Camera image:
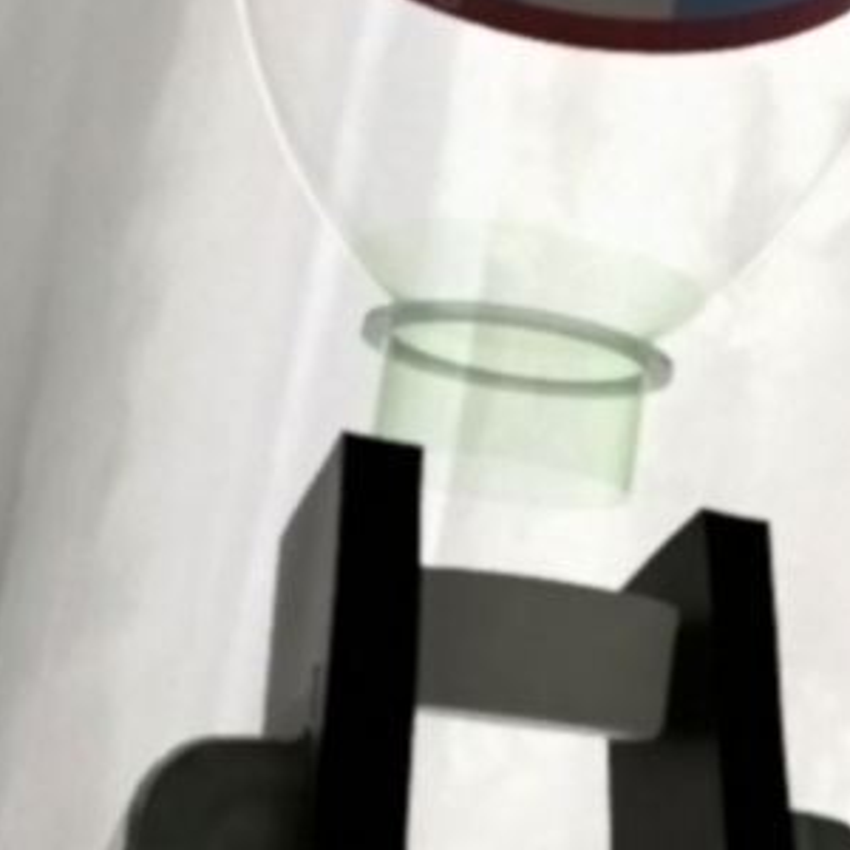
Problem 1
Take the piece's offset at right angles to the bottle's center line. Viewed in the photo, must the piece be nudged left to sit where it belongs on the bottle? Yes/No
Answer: Yes
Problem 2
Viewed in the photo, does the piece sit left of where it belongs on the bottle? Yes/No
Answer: No
